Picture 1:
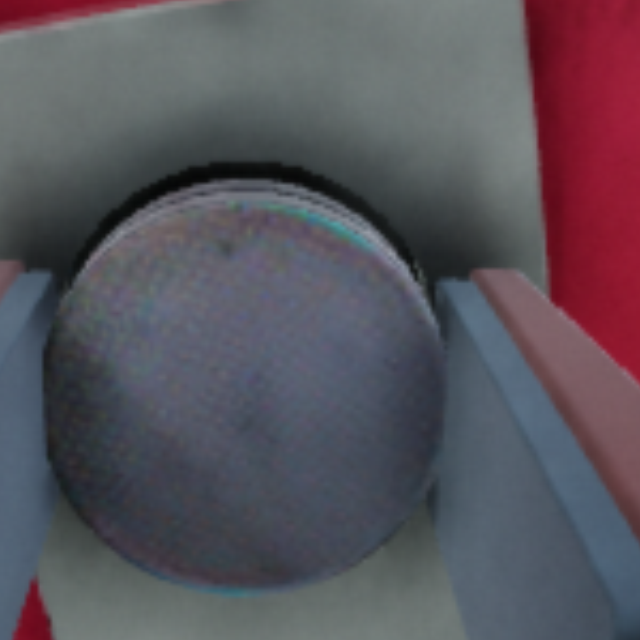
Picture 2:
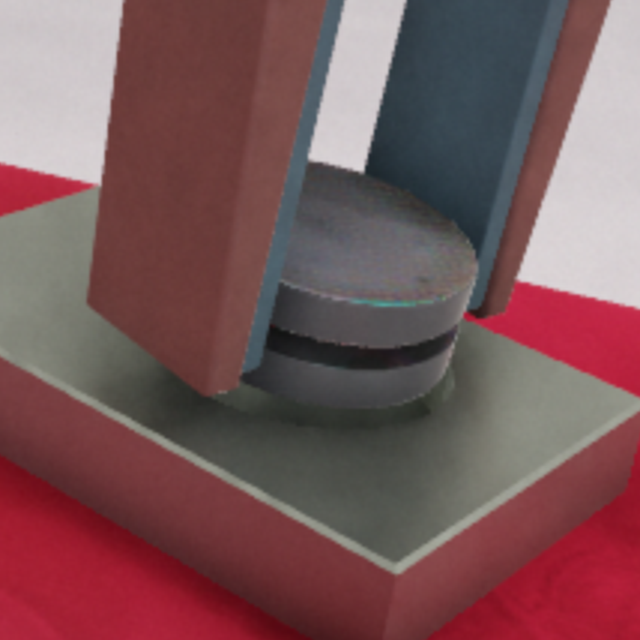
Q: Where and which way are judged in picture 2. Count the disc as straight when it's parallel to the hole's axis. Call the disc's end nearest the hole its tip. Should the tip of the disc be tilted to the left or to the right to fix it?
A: The tip should be tilted to the right.
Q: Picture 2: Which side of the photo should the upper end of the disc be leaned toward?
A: The left.
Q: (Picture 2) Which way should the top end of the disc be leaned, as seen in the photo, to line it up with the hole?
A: Left
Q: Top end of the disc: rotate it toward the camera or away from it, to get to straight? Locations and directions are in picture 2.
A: Away
